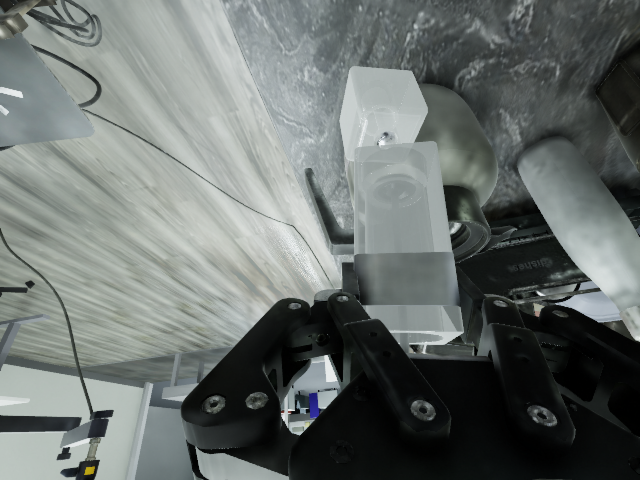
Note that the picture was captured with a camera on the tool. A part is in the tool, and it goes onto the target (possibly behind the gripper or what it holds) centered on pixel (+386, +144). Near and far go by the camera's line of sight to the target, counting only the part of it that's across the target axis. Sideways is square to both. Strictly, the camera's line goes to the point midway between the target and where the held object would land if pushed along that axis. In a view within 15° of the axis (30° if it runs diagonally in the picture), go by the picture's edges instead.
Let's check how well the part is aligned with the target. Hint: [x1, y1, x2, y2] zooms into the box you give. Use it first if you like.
[330, 90, 460, 220]
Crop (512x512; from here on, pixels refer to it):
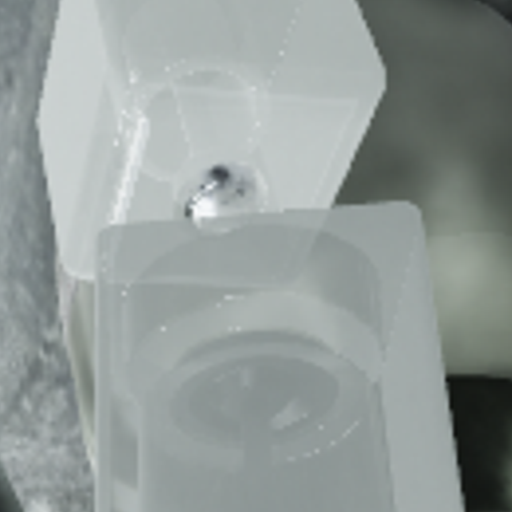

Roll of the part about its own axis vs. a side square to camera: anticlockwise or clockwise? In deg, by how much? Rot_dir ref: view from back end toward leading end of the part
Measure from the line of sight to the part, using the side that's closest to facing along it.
5 deg clockwise

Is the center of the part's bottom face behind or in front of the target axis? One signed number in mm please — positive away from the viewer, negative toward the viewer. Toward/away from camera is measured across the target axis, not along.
0.6

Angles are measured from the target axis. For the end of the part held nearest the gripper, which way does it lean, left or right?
left

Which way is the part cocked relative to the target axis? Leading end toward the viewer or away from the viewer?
toward

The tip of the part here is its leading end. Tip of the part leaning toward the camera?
Yes
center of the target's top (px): (223, 213)
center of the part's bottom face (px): (247, 309)
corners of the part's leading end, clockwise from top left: (93, 222), (424, 196), (378, 383), (110, 398)
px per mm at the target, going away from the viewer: 4.4
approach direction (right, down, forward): [-0.07, -0.84, 0.54]
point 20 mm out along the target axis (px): (246, 296)
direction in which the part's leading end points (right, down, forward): [0.04, -0.91, 0.42]
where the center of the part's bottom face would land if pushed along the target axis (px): (221, 216)
